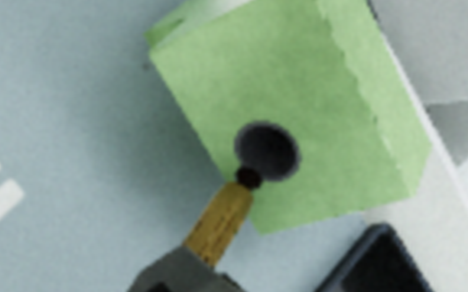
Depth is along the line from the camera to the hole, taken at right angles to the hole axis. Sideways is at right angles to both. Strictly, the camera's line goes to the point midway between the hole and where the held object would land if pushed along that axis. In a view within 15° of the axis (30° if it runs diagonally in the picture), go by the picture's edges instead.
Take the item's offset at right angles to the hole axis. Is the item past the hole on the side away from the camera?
Yes

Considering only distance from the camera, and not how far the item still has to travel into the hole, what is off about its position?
It is too far from the camera

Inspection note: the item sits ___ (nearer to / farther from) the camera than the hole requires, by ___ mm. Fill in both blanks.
Farther from, 8.9 mm

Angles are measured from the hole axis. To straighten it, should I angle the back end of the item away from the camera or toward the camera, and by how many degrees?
Toward the camera, 18 degrees
